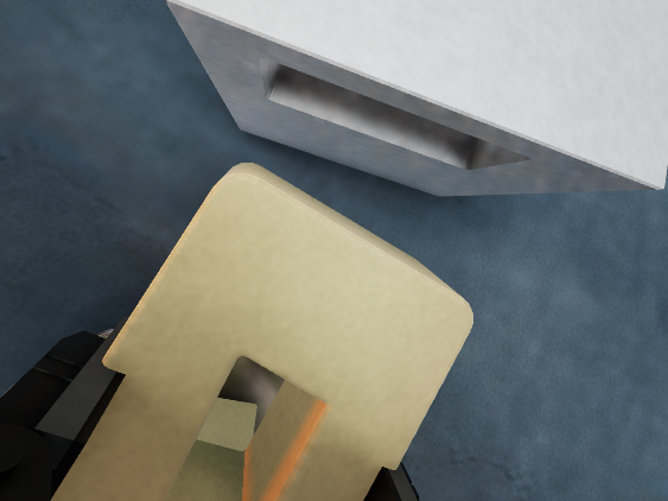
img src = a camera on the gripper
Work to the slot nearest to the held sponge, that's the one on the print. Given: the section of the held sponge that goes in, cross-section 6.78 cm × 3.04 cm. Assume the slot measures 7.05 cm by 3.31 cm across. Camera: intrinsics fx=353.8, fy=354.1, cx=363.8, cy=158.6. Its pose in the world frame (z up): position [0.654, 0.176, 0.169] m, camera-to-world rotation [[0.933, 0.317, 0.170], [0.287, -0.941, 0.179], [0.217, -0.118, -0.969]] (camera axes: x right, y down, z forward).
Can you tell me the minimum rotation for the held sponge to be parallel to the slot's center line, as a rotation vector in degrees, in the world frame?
[-7, 0, 15]
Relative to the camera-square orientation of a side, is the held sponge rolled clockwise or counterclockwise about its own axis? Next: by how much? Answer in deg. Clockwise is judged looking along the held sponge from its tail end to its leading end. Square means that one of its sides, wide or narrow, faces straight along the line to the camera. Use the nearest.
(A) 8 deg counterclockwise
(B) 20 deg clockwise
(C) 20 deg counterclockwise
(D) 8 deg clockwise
B
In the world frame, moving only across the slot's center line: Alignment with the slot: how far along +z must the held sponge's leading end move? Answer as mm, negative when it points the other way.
-4.6
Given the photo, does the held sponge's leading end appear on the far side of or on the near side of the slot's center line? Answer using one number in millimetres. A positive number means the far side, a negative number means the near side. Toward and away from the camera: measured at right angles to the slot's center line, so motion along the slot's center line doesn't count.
-4.6
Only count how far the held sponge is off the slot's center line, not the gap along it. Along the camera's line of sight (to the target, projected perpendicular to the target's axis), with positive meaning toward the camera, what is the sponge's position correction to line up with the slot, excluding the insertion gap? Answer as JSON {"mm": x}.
{"mm": -4.6}
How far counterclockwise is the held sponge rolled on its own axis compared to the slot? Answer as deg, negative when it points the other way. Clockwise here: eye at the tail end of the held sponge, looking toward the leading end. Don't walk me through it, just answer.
-7
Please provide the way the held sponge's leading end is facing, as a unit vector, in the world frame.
[0.25, 0.96, 0.12]
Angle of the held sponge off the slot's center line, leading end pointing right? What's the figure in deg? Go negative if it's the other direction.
16
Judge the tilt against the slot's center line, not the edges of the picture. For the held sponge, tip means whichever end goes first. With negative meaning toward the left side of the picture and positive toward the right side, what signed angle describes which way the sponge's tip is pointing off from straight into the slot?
+16°
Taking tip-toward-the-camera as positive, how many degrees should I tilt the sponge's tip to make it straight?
-4 degrees
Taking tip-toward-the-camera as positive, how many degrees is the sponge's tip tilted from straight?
4 degrees
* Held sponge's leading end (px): [357, 227]
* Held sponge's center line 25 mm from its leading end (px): [302, 314]
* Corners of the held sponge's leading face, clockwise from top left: [252, 157], [423, 263], [479, 308], [246, 167]
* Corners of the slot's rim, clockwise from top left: [258, 55], [533, 159], [467, 170], [265, 98]
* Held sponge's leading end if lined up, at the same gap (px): [356, 227]
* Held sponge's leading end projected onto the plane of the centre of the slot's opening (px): [388, 121]
